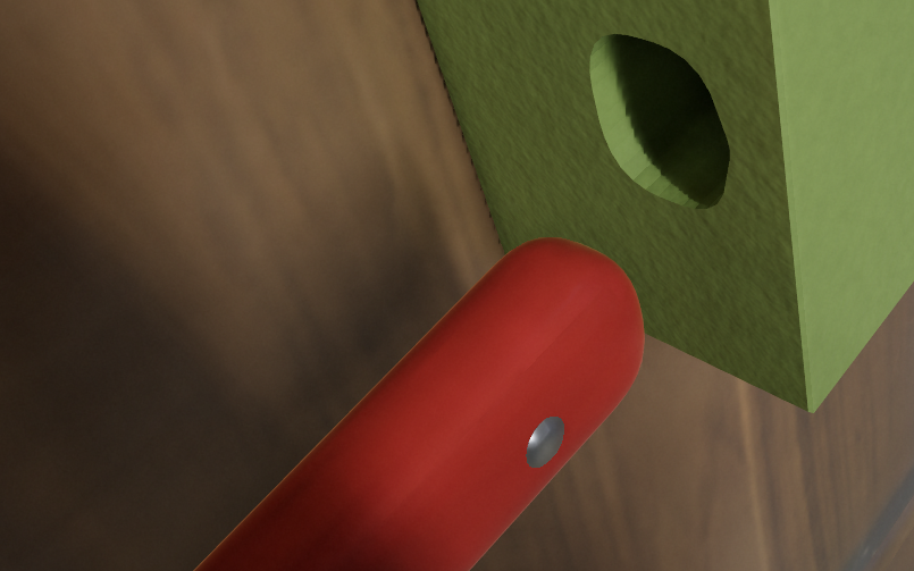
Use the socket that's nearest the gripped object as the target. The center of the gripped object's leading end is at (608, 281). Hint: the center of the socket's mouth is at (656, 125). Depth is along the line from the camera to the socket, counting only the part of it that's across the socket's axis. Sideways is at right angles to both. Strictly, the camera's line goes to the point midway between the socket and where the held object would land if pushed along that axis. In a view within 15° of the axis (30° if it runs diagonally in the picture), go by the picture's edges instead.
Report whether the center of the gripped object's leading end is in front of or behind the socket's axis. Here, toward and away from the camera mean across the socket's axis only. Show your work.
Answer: Leading end at (608, 281), socket at (656, 125)
Gap along the axis ≈ 16.7 mm
Pushed straight in, it lands at (718, 170)
Its miss has a component of 12.0 px toward the viewer
Scale that way ≈ 6.19 px/mm
Offset = 12.0 / 6.19 = 1.9 mm
Answer: in front
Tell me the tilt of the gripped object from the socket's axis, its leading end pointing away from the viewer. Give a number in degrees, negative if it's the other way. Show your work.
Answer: If it were straight, the gripped object would be seen about 62° from end-on
It's seen about 62° from end-on
Its back end leans 62 - 62 = 0°
Answer: 0
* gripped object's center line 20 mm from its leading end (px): (453, 446)
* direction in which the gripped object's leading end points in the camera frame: [0.62, -0.61, 0.50]
